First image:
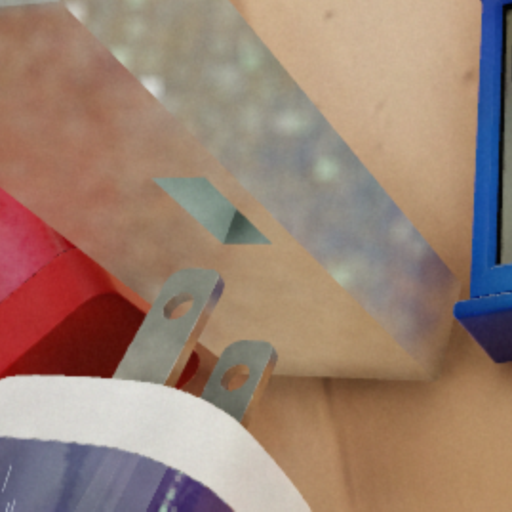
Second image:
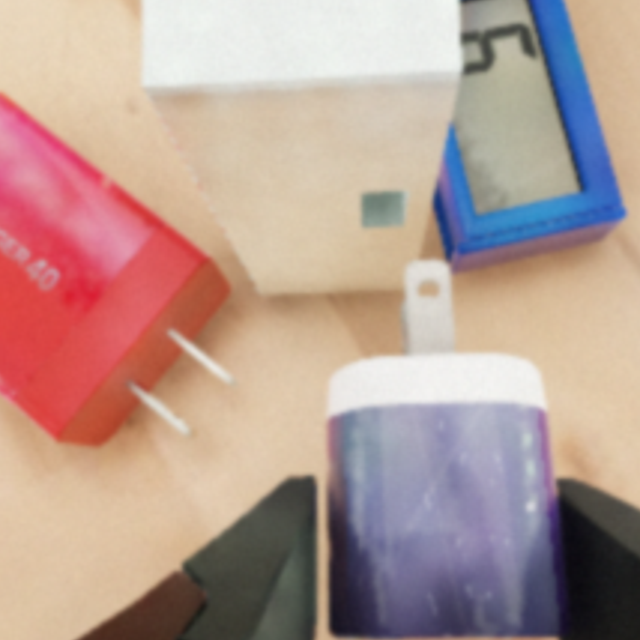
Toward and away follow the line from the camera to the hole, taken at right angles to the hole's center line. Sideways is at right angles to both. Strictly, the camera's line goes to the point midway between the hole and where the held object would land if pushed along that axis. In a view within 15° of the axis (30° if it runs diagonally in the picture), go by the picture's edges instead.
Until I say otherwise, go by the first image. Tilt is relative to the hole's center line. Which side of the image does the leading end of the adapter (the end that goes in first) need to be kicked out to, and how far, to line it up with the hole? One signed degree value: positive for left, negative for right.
6°
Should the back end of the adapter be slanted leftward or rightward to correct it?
It should be slanted rightward.
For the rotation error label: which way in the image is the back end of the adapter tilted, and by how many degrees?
Left, 6°
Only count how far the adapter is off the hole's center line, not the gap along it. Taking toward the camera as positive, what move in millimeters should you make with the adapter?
-2.5 mm
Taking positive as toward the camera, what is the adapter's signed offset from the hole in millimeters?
+2.5 mm
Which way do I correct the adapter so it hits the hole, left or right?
left
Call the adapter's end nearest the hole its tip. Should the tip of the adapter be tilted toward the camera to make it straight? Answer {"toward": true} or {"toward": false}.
{"toward": true}
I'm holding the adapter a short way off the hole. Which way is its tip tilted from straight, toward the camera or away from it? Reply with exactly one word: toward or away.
away
